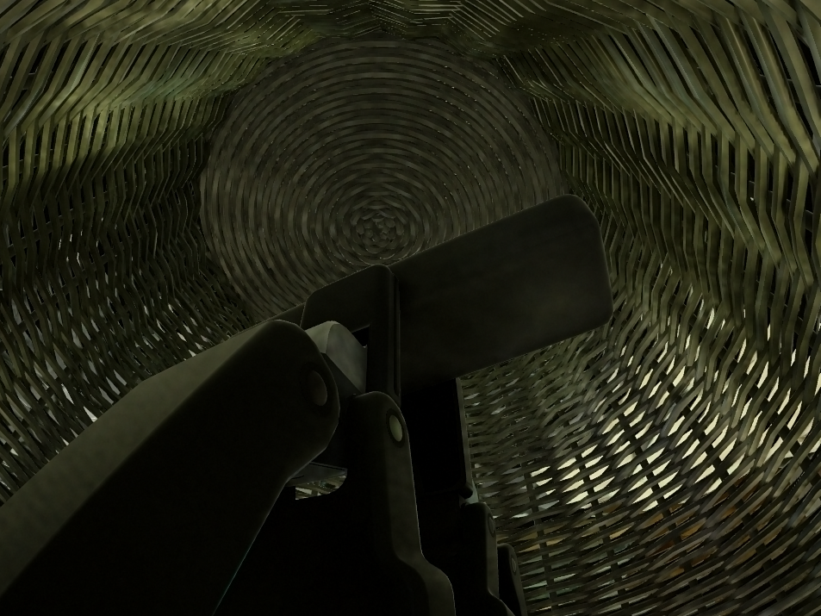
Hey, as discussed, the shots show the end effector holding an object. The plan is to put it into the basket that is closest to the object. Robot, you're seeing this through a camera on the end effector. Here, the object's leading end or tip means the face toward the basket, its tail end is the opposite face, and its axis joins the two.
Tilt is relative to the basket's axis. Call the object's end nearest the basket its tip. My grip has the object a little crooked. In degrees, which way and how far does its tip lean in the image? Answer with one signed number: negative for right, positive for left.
3°
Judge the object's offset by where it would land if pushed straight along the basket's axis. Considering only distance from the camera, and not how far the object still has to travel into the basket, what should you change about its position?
Move it farther from the camera
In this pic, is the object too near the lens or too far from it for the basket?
Too near
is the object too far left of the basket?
no
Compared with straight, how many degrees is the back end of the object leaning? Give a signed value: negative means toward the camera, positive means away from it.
+6°
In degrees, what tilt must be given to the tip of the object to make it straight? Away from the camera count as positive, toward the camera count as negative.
+6°
